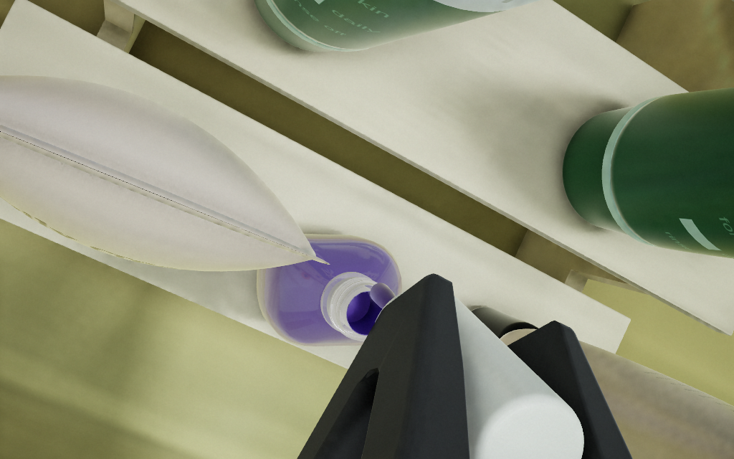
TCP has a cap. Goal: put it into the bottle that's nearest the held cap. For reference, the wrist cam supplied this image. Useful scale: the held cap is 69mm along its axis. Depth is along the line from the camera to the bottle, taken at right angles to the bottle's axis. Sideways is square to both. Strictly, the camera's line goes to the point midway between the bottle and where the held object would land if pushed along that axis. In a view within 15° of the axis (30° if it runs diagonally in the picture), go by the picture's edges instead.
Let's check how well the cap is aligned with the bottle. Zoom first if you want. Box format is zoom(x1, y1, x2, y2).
zoom(260, 200, 440, 380)
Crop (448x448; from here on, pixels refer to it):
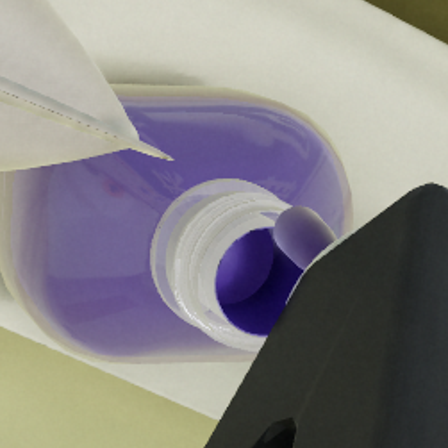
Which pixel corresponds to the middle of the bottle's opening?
[268, 282]
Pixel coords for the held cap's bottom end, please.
[292, 224]
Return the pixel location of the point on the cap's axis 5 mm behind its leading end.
[309, 242]
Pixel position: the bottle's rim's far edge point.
[312, 307]
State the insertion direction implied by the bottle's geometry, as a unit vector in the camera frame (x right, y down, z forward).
[-0.31, -0.09, 0.95]
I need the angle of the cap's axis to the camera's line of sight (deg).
22°
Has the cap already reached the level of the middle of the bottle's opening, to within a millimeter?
no
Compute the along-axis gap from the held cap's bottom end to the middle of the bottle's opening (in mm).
6.0 mm
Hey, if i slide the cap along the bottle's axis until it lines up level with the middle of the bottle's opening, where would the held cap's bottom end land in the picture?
[269, 212]
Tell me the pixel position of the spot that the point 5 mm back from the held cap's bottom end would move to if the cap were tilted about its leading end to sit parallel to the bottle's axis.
[313, 235]
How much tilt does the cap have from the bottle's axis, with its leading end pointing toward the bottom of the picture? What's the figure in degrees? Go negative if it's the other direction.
-7
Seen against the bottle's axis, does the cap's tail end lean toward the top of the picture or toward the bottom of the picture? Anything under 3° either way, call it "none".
down
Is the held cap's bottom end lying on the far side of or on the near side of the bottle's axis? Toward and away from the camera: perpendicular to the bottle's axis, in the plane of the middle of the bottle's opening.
near side
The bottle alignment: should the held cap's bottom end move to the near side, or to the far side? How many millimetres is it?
far side, 3.0 mm
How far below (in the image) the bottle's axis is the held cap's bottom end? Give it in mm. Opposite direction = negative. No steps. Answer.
-5.0
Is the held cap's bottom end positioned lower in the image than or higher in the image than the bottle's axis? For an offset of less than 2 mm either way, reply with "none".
higher
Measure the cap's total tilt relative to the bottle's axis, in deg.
7°
